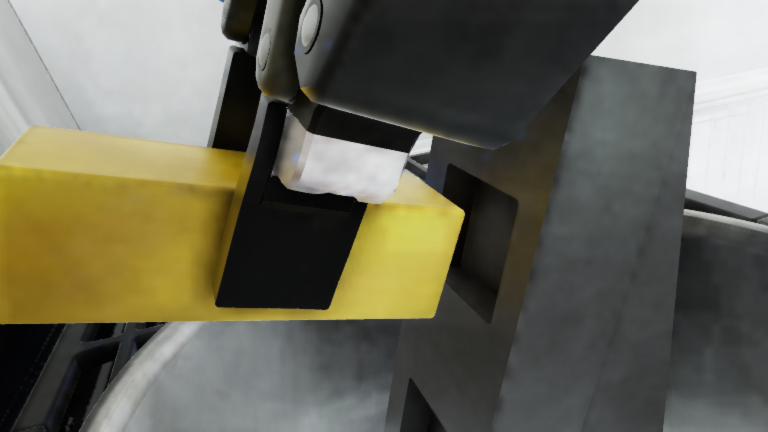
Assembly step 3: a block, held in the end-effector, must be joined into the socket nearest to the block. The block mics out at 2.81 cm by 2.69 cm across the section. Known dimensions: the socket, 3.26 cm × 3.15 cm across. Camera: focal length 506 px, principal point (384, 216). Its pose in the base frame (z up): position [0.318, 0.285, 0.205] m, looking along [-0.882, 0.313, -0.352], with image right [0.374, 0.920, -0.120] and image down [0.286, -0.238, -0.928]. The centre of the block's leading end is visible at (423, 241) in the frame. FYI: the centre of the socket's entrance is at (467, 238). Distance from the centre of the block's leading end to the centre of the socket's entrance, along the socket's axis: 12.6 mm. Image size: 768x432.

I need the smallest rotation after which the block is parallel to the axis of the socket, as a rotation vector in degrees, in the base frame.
[5, 0, -2]
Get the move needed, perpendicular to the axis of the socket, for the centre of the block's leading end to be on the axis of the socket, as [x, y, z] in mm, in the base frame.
[0.0, 0.1, 0.5]
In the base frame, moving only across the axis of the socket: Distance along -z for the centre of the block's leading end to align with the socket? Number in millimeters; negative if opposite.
-0.5
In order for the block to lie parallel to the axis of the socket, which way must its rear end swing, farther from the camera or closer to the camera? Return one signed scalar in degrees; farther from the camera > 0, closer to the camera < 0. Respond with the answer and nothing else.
3.4
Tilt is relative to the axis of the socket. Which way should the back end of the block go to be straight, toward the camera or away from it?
Away from the camera, by 3.4°.
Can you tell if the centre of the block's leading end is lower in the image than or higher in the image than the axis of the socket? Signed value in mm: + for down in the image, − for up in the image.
0.5
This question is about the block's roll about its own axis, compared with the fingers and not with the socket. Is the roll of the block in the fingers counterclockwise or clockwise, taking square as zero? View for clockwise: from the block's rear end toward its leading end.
counterclockwise
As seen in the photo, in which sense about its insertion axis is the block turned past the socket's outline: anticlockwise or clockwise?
clockwise
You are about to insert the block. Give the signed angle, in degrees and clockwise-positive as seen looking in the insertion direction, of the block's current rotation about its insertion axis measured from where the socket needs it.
+1.6°
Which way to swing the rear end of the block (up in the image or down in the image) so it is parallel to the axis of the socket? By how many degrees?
down, 4.3 degrees
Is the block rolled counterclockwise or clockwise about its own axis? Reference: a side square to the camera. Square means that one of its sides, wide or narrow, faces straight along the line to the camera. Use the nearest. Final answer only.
clockwise
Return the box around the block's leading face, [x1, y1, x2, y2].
[387, 171, 468, 320]
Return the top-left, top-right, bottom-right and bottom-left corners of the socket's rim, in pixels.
(447, 161), (519, 200), (490, 326), (429, 266)
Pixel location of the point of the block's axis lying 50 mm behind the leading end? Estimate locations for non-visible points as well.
(208, 228)
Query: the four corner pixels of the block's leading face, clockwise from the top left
(411, 171), (468, 211), (435, 320), (387, 264)
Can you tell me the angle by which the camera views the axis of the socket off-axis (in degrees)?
57.7 degrees
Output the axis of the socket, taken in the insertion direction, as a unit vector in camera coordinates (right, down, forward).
[0.92, 0.00, 0.39]
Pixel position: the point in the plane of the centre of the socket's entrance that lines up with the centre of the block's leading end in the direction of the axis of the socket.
(467, 240)
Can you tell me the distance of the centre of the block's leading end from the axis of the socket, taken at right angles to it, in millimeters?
0.5 mm
